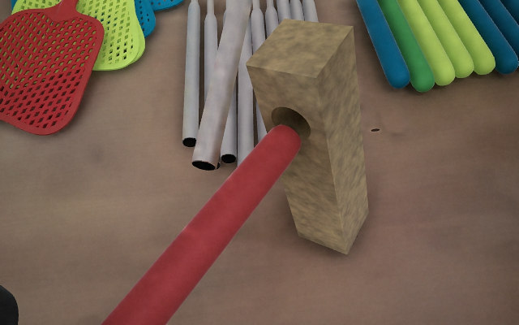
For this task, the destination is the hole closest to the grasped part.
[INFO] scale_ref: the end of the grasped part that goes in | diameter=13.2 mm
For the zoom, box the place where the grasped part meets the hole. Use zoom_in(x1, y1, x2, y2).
zoom_in(180, 90, 340, 250)
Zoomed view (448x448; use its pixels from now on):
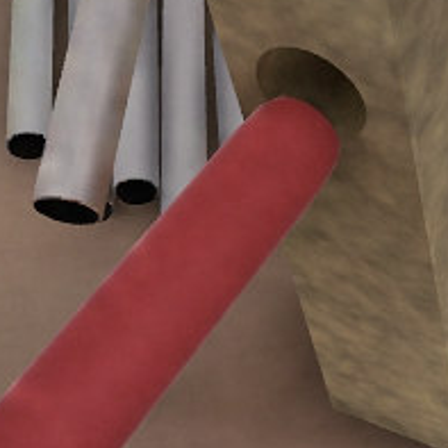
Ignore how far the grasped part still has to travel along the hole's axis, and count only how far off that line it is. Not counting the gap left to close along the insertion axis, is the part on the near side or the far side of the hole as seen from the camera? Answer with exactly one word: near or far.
far
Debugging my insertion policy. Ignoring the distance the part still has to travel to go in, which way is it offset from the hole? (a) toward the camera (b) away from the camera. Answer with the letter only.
b
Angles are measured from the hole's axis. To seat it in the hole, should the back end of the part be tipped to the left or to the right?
right
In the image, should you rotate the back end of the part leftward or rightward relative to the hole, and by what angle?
Rightward, 4°
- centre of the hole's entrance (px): (310, 94)
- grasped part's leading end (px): (303, 128)
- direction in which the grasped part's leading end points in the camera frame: [0.56, -0.68, 0.47]
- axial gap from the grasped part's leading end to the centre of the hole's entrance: 1.2 mm
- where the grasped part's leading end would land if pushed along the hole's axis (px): (308, 122)
